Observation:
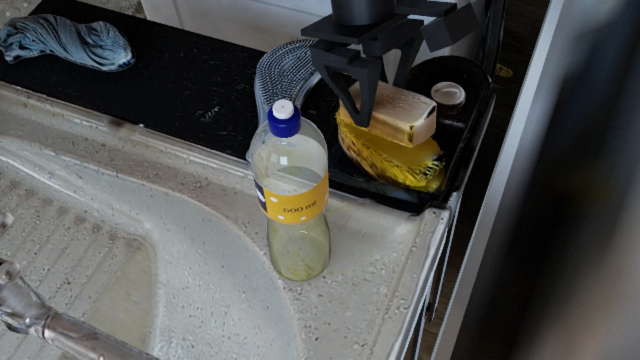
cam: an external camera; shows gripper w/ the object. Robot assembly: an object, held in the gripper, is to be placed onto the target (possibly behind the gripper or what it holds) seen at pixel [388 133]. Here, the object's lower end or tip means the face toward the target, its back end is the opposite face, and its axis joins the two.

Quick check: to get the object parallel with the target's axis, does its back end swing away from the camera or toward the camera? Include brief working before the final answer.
If it were straight, the object would be seen about 40° from end-on
It's seen about 58° from end-on
Its back end leans 58 - 40 = 18° away from the camera, so its lower end points toward the camera
=> toward
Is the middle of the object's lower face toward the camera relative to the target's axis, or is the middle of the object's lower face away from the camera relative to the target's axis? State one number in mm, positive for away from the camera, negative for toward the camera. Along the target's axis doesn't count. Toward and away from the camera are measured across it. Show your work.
Lower end at (389, 123), target at (388, 133)
Gap along the axis ≈ 16.8 mm
Pushed straight on, it lands at (388, 134)
Its miss has a component of 1.0 px toward the camera
Scale that way ≈ 0.79 px/mm
Offset = 1.0 / 0.79 = 1.3 mm
=> -1.3
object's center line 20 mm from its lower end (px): (389, 105)
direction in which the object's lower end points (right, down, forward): [0.04, 0.80, 0.60]
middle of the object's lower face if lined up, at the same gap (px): (389, 122)
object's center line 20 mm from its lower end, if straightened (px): (389, 110)
